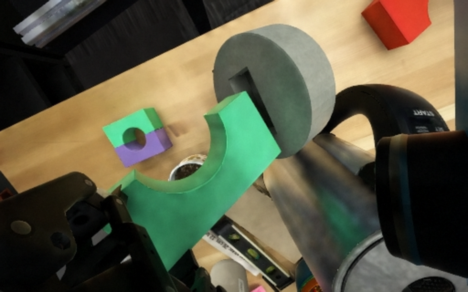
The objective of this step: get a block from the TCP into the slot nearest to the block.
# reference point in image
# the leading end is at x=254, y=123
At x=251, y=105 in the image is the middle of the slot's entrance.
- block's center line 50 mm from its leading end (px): x=221, y=154
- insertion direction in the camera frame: [0.74, -0.50, 0.46]
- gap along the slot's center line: 11.4 mm
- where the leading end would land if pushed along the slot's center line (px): x=261, y=119
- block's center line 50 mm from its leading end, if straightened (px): x=218, y=146
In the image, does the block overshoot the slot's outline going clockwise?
Yes.
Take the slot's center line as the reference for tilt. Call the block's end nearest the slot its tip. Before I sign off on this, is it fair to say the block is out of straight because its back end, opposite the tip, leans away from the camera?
Yes
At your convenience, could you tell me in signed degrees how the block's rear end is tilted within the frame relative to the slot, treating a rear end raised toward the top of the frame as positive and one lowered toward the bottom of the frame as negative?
-9°
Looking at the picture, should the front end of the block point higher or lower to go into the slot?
lower
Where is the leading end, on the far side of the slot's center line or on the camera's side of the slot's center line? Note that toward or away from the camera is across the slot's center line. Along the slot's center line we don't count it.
camera's side
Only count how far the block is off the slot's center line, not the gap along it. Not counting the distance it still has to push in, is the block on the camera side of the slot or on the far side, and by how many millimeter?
On the camera side, 2.6 mm.
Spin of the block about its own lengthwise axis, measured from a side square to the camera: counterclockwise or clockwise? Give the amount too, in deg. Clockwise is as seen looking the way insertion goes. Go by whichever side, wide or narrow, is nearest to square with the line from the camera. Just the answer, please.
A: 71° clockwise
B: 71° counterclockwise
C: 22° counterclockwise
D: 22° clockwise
D
